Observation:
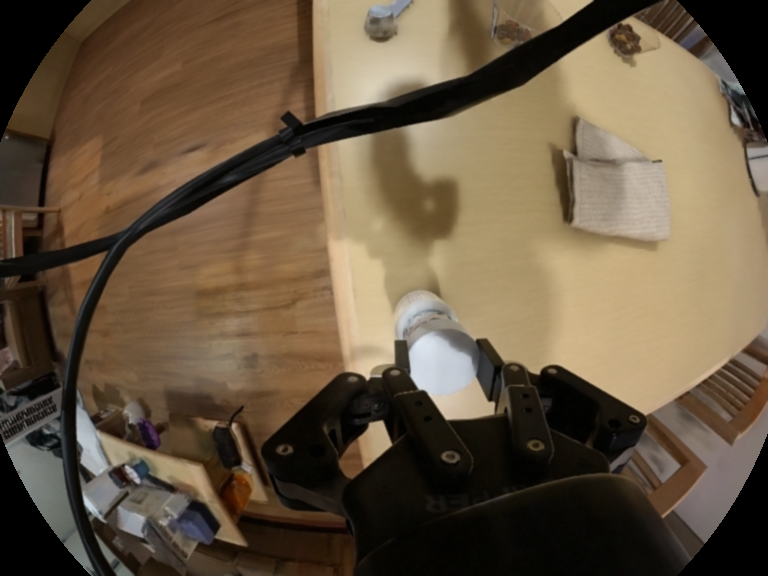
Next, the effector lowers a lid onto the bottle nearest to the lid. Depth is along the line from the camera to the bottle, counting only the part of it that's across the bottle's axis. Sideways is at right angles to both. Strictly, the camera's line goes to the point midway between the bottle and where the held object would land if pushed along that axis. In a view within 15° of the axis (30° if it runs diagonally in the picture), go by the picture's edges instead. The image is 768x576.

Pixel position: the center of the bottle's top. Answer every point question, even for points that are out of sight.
(436, 345)

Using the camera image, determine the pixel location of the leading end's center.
(439, 352)

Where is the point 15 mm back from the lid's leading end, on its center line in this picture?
(443, 363)

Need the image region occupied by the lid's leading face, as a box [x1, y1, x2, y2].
[404, 318, 474, 382]

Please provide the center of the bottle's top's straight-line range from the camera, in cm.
19.2 cm

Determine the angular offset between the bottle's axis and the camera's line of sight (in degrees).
21°

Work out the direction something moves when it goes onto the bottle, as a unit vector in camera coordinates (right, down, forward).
[0.02, -0.12, 0.99]

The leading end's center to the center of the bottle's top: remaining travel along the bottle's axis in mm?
14 mm

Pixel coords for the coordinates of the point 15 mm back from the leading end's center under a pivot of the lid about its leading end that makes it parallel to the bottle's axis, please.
(444, 360)

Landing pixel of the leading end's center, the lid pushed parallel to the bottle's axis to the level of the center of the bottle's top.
(436, 345)

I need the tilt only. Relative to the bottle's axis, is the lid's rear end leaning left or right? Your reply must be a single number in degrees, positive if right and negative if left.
-4

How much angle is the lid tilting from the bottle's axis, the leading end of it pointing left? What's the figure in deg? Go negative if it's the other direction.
-4

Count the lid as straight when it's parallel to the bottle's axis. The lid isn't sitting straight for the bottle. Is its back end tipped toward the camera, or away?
Away

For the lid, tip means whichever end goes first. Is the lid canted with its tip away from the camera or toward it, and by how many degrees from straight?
Tip toward the camera, 4°

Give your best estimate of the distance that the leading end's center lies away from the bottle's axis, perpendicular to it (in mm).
0 mm
